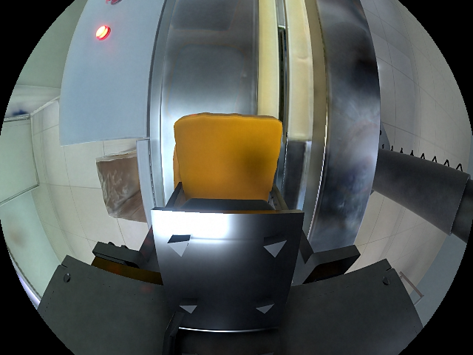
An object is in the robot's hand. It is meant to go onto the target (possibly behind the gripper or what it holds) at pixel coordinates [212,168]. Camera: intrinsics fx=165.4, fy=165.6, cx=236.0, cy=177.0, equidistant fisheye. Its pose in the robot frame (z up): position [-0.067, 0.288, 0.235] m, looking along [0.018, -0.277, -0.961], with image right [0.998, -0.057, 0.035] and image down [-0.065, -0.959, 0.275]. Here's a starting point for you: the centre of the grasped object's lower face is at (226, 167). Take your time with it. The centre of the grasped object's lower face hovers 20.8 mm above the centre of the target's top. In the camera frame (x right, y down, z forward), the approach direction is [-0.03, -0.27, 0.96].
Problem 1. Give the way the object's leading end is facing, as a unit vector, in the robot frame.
[0.01, 0.25, -0.97]
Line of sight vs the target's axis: 14.0°
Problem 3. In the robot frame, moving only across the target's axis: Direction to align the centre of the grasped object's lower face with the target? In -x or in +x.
-x
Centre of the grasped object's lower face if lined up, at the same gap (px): (210, 174)
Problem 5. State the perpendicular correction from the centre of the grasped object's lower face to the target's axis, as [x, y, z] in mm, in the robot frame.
[-13.3, -4.3, 0.0]
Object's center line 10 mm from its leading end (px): (226, 173)
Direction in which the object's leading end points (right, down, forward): [-0.04, -0.51, 0.86]
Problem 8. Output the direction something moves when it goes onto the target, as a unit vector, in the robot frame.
[0.00, 0.00, -1.00]
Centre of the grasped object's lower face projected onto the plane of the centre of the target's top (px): (227, 162)
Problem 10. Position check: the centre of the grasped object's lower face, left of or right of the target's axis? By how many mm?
Right, 13.0 mm
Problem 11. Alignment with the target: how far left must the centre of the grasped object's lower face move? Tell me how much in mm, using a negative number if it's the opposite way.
13.0
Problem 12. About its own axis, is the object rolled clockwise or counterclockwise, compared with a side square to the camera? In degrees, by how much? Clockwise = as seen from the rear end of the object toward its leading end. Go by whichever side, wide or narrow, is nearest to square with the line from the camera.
Clockwise, 0.5°
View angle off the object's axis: 27.0°
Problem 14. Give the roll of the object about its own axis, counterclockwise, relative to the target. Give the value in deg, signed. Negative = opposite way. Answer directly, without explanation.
1.2
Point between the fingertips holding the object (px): (227, 189)
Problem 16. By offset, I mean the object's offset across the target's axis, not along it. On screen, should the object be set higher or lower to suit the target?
lower
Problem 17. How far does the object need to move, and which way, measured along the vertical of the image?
5.0 mm toward the bottom
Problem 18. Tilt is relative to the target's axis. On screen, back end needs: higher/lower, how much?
Higher, 14.5°
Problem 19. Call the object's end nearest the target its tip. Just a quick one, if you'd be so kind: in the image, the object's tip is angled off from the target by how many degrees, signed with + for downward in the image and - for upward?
-14.5°
